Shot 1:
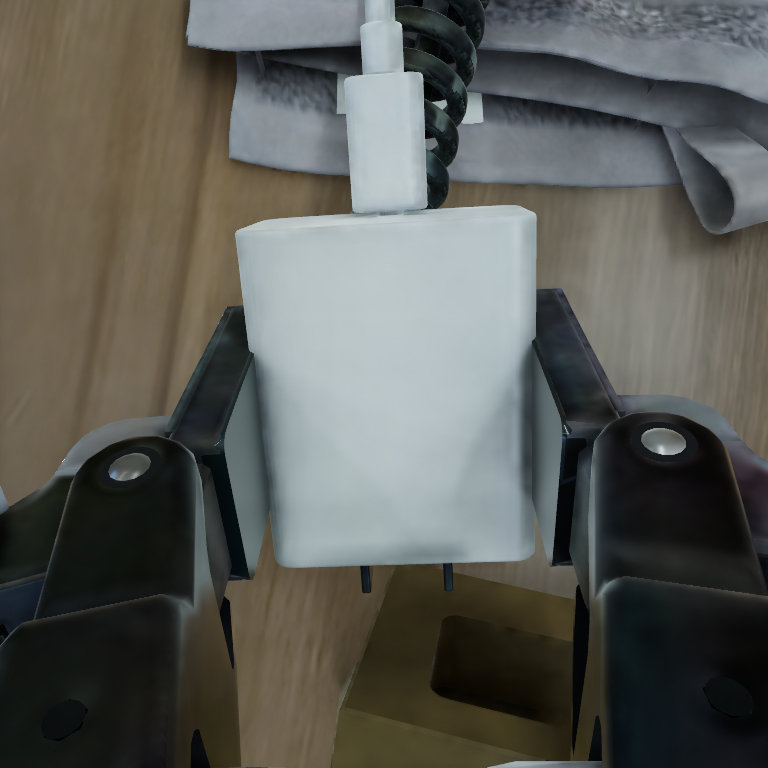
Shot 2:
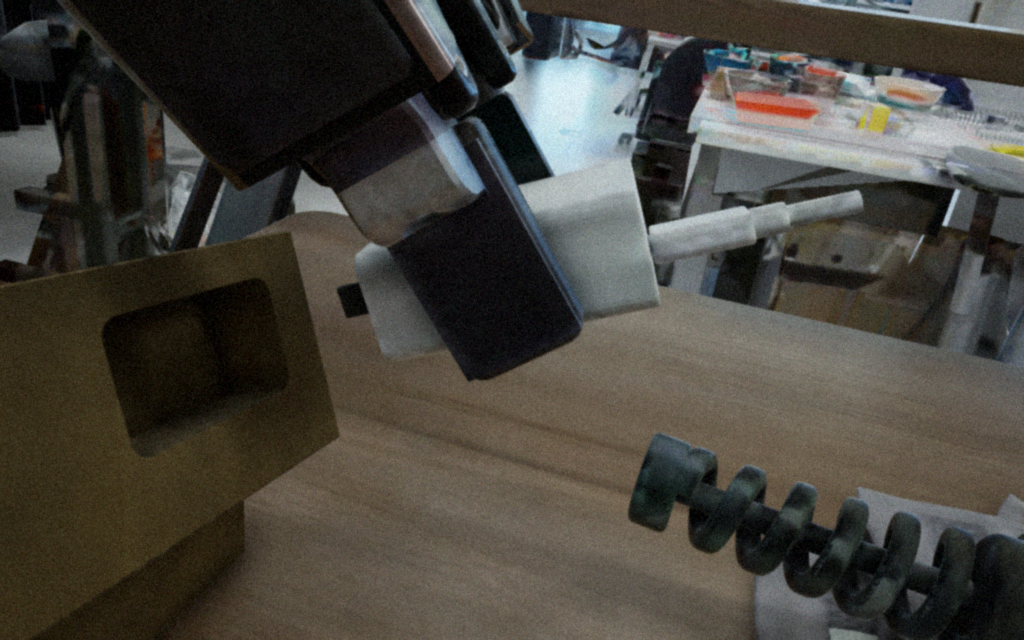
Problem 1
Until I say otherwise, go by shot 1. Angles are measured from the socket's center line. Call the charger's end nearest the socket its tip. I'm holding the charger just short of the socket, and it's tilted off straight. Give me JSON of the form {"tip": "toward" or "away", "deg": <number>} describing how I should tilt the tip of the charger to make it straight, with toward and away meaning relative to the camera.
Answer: {"tip": "toward", "deg": 3.1}

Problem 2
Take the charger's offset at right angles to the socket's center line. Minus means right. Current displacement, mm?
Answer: 25.4 mm

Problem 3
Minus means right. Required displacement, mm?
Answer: -25.4 mm

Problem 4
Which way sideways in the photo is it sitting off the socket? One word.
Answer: left

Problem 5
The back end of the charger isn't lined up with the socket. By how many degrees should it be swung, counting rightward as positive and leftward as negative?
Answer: +10.6°

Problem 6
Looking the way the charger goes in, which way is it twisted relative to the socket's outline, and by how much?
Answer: Counterclockwise, 9.0°

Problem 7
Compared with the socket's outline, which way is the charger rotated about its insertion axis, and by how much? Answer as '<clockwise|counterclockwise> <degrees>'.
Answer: counterclockwise 9.0
